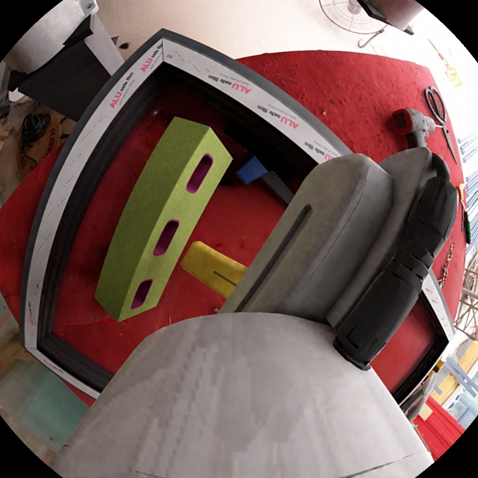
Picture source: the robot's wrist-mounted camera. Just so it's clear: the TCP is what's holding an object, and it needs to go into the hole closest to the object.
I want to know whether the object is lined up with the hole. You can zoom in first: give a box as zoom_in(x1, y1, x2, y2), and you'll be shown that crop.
zoom_in(120, 190, 250, 320)
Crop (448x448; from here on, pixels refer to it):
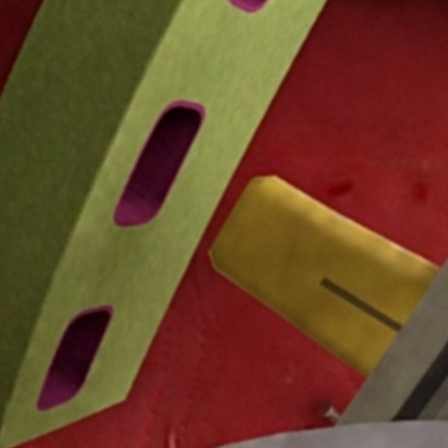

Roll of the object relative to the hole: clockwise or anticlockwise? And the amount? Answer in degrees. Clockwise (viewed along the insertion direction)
5.5 degrees clockwise

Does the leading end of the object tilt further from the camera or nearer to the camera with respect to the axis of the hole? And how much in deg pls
11.8 degrees nearer

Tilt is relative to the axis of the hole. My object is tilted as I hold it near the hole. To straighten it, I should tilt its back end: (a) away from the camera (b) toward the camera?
b

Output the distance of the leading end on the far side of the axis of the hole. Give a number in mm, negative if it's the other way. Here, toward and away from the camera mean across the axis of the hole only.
2.6

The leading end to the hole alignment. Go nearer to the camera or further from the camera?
nearer
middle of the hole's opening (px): (159, 165)
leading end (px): (233, 214)
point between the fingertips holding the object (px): (440, 336)
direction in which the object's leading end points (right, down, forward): [-0.85, -0.53, 0.02]
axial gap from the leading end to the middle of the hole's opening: 24.2 mm
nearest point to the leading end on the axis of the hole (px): (229, 214)
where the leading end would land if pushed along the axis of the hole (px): (164, 166)
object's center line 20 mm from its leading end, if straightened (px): (297, 258)
